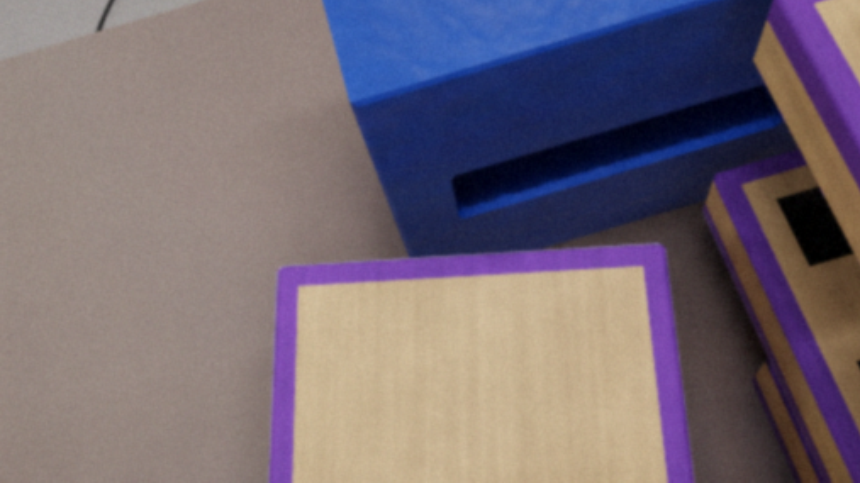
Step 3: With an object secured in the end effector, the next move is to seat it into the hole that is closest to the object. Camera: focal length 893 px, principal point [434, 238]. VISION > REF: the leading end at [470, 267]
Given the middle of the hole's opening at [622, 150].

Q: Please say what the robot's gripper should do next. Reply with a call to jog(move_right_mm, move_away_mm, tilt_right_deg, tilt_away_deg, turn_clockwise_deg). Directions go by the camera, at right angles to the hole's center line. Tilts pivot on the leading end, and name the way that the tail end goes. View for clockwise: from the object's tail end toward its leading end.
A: jog(32.5, 14.0, 14, -2, 0)
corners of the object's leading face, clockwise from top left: [274, 264], [666, 240], [654, 271], [298, 291]
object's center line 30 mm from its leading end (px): [477, 447]
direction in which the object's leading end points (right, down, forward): [-0.03, -0.94, 0.35]
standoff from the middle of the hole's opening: 18.0 mm
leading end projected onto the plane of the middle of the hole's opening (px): [442, 179]
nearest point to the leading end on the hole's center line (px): [657, 233]
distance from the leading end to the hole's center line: 35.4 mm
